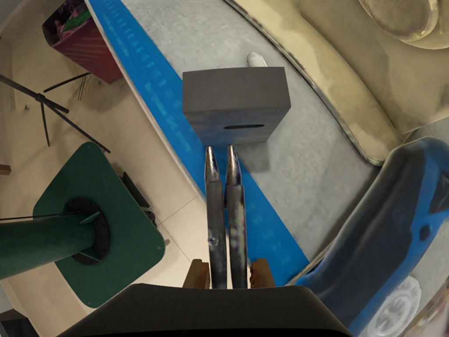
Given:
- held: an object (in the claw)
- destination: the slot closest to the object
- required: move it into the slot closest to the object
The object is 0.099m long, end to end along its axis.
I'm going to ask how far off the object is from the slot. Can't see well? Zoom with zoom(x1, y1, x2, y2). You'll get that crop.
zoom(110, 100, 300, 290)
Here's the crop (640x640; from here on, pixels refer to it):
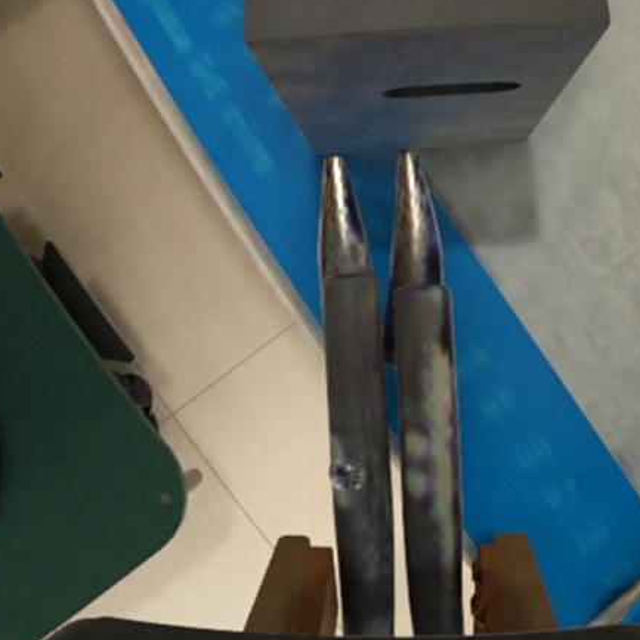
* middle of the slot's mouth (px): (451, 89)
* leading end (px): (371, 153)
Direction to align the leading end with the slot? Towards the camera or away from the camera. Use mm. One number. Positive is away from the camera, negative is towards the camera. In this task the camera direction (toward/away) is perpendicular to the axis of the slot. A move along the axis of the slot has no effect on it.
-4.3
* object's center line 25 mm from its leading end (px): (381, 341)
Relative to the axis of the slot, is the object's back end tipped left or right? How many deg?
0 degrees
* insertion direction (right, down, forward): [-0.06, -0.99, 0.10]
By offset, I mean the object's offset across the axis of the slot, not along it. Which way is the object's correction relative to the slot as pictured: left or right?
Right
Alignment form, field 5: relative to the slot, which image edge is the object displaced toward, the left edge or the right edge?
Left edge
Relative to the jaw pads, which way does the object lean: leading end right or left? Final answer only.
left
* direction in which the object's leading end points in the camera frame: [-0.06, -0.99, 0.09]
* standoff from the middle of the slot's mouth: 6.8 mm
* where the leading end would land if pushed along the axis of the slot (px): (368, 104)
